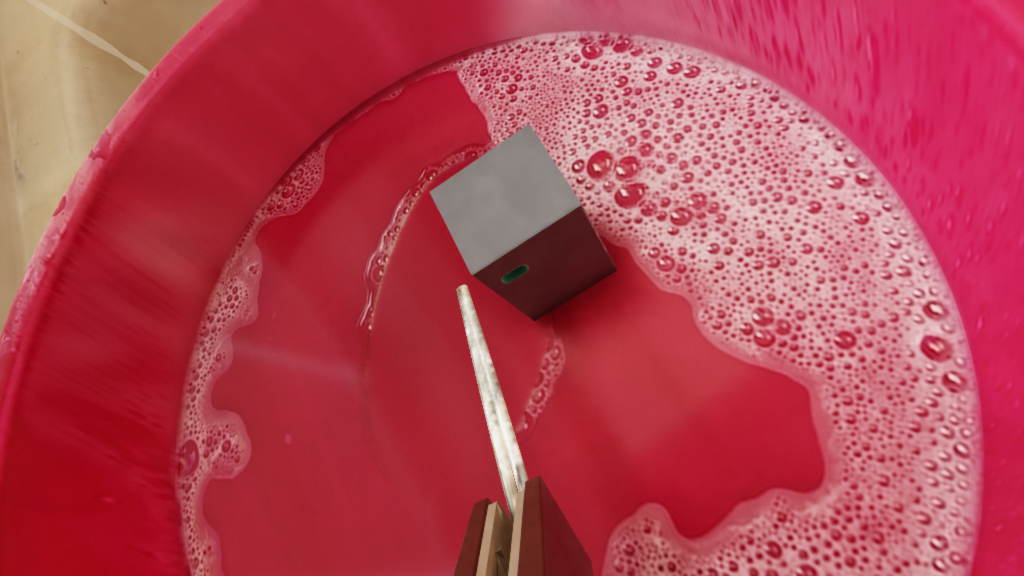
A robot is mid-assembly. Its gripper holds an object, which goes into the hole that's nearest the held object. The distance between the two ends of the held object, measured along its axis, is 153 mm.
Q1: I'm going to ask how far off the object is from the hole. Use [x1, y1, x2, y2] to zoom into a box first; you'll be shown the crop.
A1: [310, 90, 590, 370]
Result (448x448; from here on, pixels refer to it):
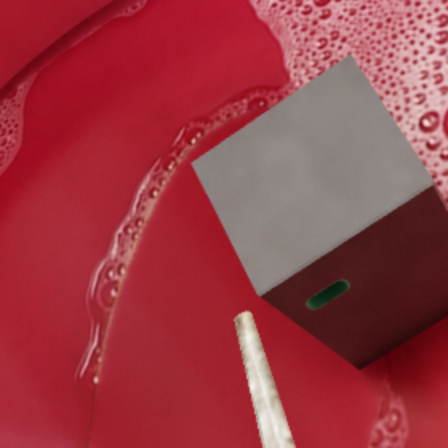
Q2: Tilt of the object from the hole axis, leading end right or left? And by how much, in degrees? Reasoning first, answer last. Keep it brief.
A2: Leading end at (242, 314)
20 mm back along its center line: (270, 414)
If it were straight, that would be at (291, 414)
The difference has a component of 17.5 px left
At about 6.33 px/mm, that's 17.5 / 6.33 = 2.8 mm
Its back end leans asin(2.8 / 20) = 8° that way, so its leading end points right
So: right, 8°
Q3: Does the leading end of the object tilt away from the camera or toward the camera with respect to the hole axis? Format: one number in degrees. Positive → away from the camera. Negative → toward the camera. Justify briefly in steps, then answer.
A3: If it were straight, the object would be seen about 63° from end-on
It's seen about 54° from end-on
Its back end leans 63 - 54 = 9° toward the camera, so its leading end points away from the camera
So: 9
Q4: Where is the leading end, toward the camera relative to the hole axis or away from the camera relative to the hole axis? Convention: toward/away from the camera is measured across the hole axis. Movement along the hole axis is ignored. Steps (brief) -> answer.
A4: Leading end at (242, 314), hole at (328, 294)
Gap along the axis ≈ 2.8 mm
Pushed straight in, it lands at (236, 301)
Its miss has a component of 35.7 px toward the camera
Scale that way ≈ 2.55 px/mm
Offset = 35.7 / 2.55 = 14.0 mm
So: toward
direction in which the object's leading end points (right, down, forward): [-0.27, -0.78, 0.56]
